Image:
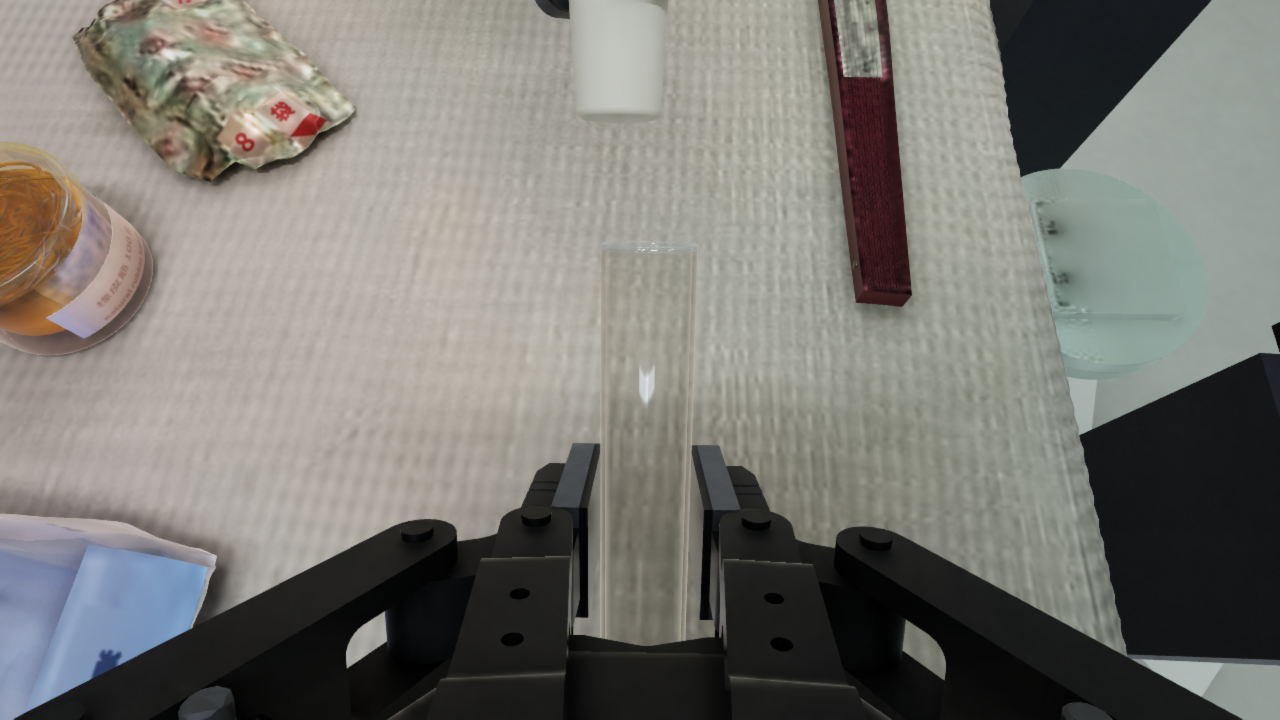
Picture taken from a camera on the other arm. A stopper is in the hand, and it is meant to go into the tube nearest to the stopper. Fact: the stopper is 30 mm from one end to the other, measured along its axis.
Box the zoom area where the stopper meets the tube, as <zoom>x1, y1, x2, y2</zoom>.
<zoom>440, 0, 780, 340</zoom>
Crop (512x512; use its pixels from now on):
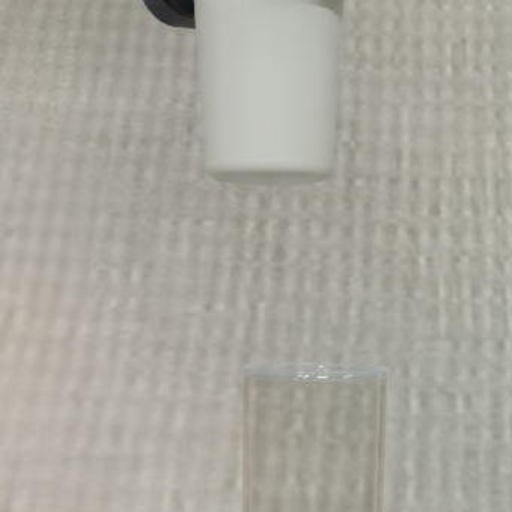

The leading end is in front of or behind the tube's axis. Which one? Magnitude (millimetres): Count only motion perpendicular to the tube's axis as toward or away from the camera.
Unclear from this view: probably between 9.0 mm in front and 3.0 mm behind. A closer look or another angle would help.

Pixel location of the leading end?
[268, 179]

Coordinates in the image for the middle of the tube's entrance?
[315, 366]

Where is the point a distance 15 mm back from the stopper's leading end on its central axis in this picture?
[268, 52]

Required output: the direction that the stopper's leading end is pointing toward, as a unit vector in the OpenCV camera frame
[-0.01, 0.97, 0.23]

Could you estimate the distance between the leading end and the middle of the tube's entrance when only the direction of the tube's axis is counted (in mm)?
23.8

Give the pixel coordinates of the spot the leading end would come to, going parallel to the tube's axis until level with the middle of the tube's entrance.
[267, 367]
